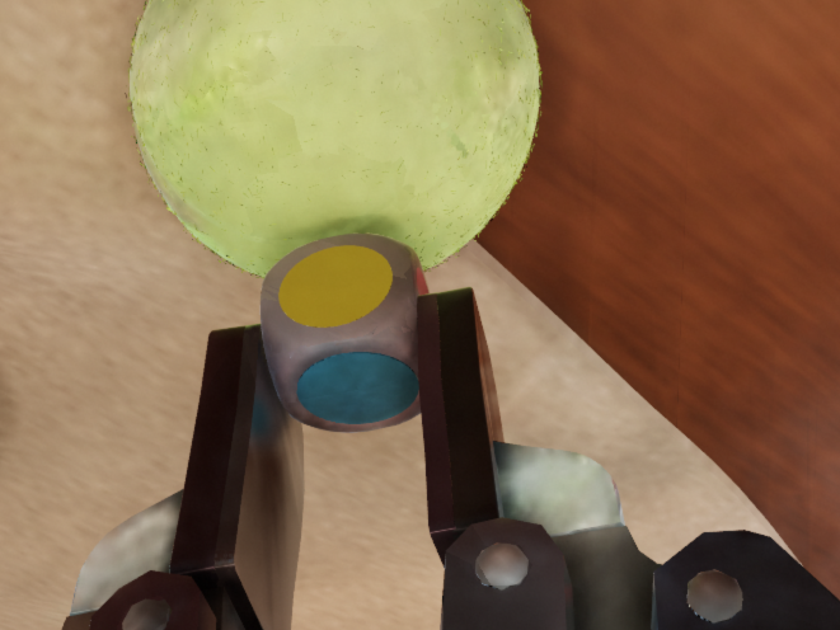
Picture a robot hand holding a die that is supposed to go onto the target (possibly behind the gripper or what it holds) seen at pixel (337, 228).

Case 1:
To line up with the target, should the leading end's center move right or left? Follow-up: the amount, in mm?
Left, 2 mm
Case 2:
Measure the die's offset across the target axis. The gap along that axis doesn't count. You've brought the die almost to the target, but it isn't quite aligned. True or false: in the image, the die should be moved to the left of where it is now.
True
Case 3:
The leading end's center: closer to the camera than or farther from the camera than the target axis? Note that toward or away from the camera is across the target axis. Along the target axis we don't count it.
Farther
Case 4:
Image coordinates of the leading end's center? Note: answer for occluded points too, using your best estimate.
[352, 281]
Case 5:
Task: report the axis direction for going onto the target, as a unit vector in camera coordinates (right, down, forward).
[-0.06, -0.67, 0.74]
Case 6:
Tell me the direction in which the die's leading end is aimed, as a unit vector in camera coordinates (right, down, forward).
[-0.06, -0.67, 0.74]
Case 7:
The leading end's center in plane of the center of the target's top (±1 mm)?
No
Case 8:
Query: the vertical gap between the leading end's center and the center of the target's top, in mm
8 mm
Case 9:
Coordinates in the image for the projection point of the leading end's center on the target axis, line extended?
[337, 268]
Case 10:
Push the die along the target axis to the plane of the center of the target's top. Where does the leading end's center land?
[351, 241]
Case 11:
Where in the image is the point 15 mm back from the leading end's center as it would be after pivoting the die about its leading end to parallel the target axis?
[353, 365]
